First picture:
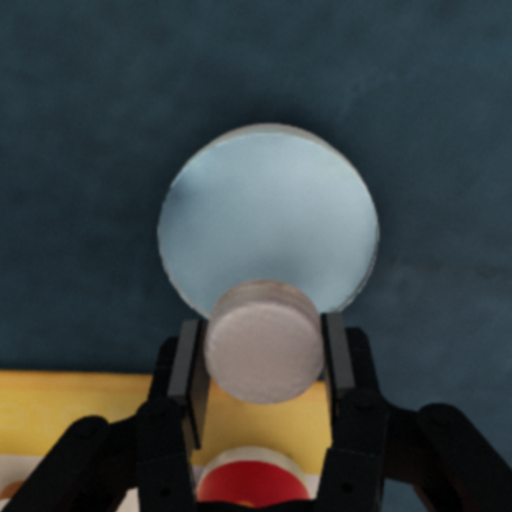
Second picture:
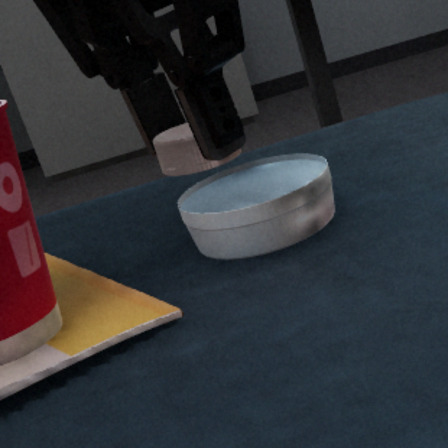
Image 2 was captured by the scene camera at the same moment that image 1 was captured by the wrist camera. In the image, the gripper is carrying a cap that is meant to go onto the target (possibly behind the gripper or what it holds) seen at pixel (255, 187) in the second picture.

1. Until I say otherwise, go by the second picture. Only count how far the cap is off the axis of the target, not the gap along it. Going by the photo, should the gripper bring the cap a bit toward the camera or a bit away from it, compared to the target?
A bit away from the camera, 11 mm.

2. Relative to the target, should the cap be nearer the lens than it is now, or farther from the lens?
Farther

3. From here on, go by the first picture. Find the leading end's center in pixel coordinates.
(264, 329)

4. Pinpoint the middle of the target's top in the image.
(266, 238)

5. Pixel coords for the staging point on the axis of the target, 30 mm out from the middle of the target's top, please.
(265, 276)

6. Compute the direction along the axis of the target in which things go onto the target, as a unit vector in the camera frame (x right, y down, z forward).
[0.07, -0.43, 0.90]

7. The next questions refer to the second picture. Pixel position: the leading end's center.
(202, 161)

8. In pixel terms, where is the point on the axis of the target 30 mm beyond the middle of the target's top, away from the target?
(238, 133)

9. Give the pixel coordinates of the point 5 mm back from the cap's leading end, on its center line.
(199, 152)

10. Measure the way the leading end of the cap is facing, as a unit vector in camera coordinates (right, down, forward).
[0.20, 0.92, 0.34]

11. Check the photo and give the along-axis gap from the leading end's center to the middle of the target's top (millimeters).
24 mm

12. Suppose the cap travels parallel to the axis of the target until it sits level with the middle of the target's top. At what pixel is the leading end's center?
(217, 205)

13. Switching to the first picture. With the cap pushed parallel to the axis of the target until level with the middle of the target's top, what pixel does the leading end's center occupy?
(265, 295)

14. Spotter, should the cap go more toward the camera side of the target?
Yes

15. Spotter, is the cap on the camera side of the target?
No
